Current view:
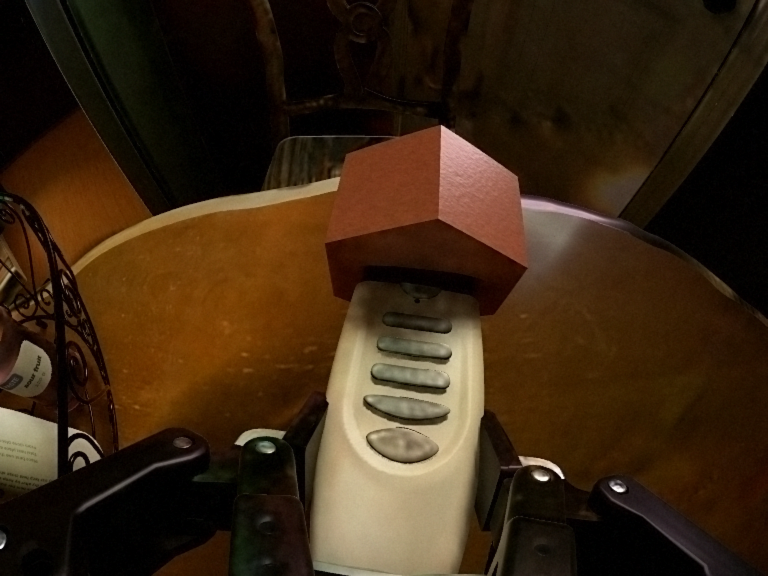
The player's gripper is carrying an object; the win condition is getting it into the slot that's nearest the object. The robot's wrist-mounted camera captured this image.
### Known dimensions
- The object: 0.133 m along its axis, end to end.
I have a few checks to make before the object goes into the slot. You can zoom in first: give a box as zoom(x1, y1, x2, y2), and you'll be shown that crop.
zoom(210, 156, 630, 576)
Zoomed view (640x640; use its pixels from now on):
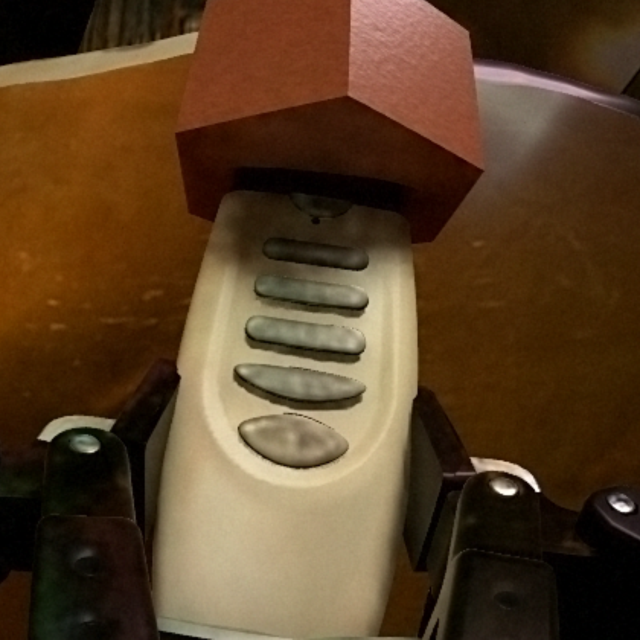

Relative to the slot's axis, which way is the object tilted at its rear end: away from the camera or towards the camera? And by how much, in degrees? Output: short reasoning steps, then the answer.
If it were straight, the object would be seen about 65° from end-on
It's seen about 50° from end-on
Its rear end leans 65 - 50 = 15° towards the camera, so its leading end points away from the camera
Final answer: 15° towards

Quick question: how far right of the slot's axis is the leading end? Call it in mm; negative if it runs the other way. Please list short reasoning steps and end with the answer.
Leading end at (313, 220), slot at (321, 195)
Gap along the axis ≈ 6.6 mm
Pushed straight in, it lands at (315, 198)
Its miss has a component of 5.9 px left
Scale that way ≈ 3.8 px/mm
Offset = 5.9 / 3.8 = 1.6 mm
Final answer: -1.6

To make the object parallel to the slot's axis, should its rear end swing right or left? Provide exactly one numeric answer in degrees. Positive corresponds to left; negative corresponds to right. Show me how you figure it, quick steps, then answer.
Leading end at (313, 220)
50 mm back along its center line: (294, 400)
If it were straight, that would be at (296, 415)
The difference has a component of 2.9 px left
At about 4.52 px/mm, that's 2.9 / 4.52 = 0.6 mm
Its rear end leans asin(0.6 / 50) = 1° that way, so its leading end points right
Final answer: -1

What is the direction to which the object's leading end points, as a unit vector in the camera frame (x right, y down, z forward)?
[0.13, -0.74, 0.66]
